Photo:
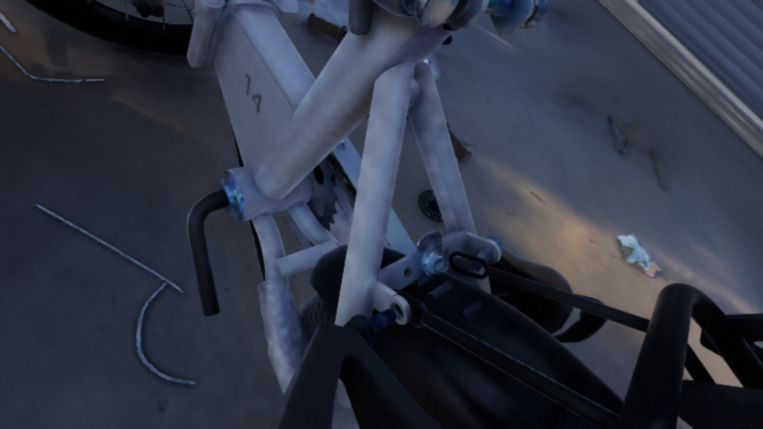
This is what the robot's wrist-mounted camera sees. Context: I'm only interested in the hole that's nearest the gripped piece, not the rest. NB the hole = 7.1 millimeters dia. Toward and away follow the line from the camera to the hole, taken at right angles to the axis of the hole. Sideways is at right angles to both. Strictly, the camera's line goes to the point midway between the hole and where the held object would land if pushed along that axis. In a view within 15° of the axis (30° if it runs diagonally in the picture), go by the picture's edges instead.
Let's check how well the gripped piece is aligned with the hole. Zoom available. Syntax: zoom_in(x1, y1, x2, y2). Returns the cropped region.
zoom_in(340, 270, 440, 370)
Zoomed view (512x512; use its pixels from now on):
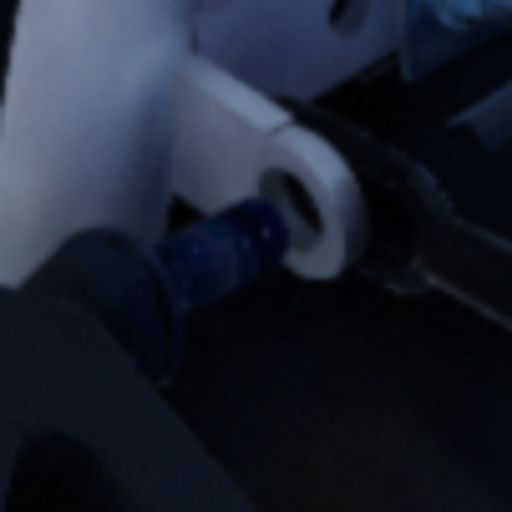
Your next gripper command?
Swing the gripped piece's tail end 3 degrees down in the image and 17 degrees away from the camera, pivoting on its leading end. Then push it straight in.
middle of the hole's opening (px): x=290, y=209
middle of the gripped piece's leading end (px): x=259, y=231
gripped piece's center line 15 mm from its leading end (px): x=137, y=297
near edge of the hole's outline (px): x=311, y=195
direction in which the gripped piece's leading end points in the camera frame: [0.60, -0.07, 0.80]
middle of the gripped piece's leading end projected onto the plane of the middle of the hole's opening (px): x=289, y=211
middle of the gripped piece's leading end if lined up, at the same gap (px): x=259, y=230
